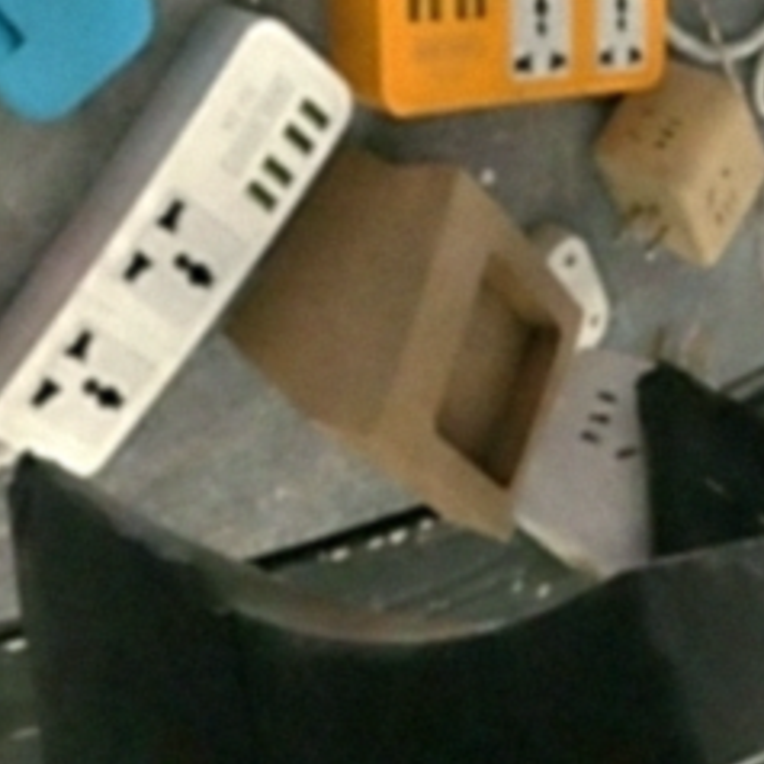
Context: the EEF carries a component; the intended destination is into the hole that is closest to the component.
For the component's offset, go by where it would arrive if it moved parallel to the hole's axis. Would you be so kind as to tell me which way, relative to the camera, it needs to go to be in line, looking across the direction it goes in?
Toward the camera
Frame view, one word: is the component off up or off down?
down
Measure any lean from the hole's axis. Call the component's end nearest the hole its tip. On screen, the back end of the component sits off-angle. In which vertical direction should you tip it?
Up
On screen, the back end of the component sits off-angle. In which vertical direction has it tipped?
Down
